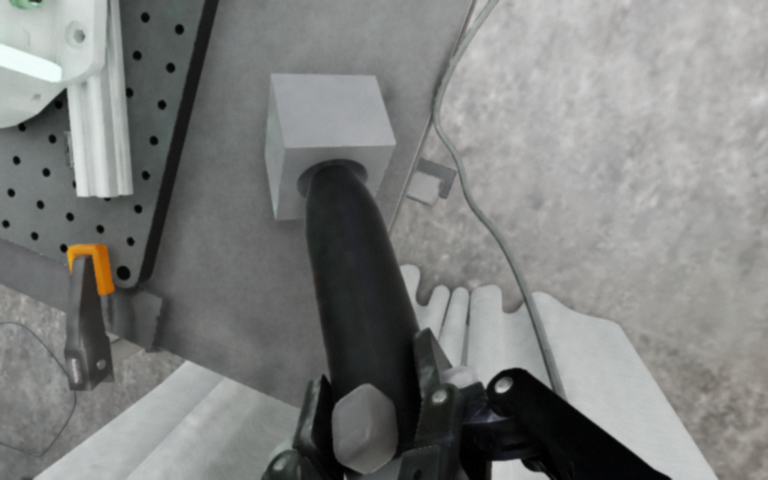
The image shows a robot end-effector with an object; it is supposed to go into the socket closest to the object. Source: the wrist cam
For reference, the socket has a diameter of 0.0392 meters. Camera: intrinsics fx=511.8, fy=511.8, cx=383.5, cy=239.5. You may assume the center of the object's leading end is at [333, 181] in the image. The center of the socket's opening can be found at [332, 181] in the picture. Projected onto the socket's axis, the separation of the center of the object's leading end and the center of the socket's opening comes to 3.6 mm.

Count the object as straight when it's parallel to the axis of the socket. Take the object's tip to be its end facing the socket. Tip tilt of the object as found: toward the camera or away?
As found, the tip is tilted 14° away from the camera.

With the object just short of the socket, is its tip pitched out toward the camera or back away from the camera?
Back away from the camera

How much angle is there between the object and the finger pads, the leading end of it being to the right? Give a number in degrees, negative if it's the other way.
1

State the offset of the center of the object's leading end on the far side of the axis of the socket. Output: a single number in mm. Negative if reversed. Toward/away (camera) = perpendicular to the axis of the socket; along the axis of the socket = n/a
-5.7

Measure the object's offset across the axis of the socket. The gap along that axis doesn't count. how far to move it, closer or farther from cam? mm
farther, 5.7 mm
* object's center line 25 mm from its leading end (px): [341, 214]
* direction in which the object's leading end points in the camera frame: [-0.22, -0.73, 0.64]
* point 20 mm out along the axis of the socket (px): [339, 212]
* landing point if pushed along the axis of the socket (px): [331, 175]
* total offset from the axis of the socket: 5.7 mm
